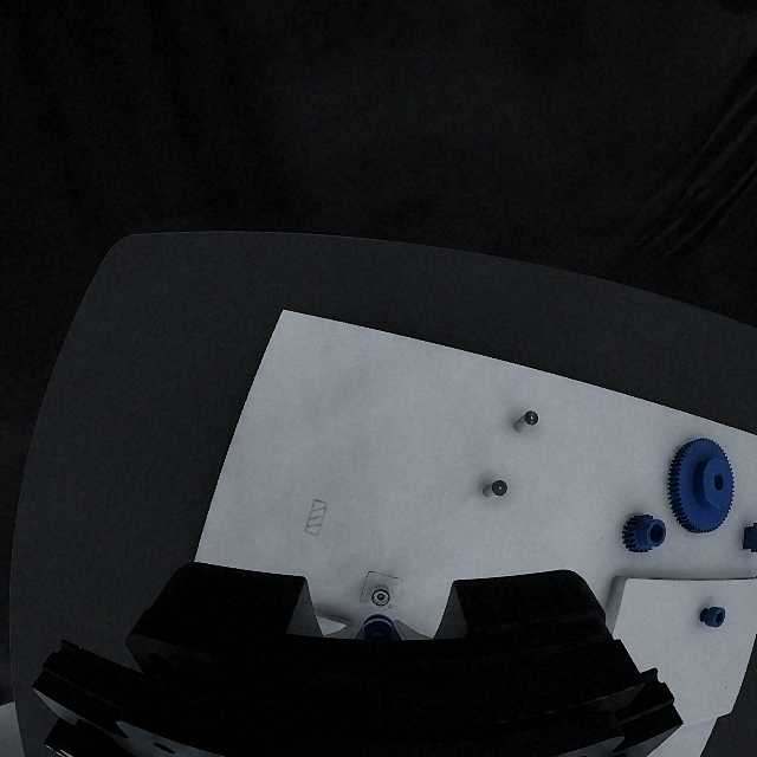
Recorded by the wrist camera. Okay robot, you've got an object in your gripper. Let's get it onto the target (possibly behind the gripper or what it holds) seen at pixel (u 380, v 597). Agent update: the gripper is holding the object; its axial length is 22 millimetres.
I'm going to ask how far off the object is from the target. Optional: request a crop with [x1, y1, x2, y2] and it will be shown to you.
[320, 530, 440, 650]
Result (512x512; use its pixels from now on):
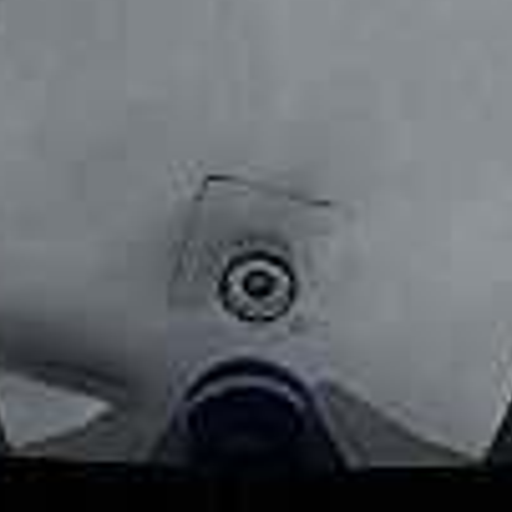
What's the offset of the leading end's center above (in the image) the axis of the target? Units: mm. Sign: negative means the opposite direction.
-12.9
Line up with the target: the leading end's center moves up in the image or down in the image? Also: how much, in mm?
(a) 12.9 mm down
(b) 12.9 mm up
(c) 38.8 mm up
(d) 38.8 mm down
b
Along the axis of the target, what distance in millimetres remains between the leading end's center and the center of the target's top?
Unclear from nearly end-on: roughly 0 to 18 mm. A look from the side would help.
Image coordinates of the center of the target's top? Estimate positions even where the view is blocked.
(258,288)
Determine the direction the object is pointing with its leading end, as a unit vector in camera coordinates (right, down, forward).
[0.00, 0.45, 0.90]
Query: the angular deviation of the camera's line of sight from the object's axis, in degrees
11.7°
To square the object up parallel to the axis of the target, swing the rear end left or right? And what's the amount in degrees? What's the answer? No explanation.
left, 0.7°
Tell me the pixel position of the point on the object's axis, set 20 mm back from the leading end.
(246,460)
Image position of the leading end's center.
(247,419)
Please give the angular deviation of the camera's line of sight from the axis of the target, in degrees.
12.3°
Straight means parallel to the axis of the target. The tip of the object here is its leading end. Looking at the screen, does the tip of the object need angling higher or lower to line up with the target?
Higher
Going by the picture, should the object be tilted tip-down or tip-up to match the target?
tip-up
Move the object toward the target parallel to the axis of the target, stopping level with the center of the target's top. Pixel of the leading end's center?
(249,396)
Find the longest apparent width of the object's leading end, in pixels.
140 px
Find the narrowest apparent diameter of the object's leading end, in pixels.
125 px
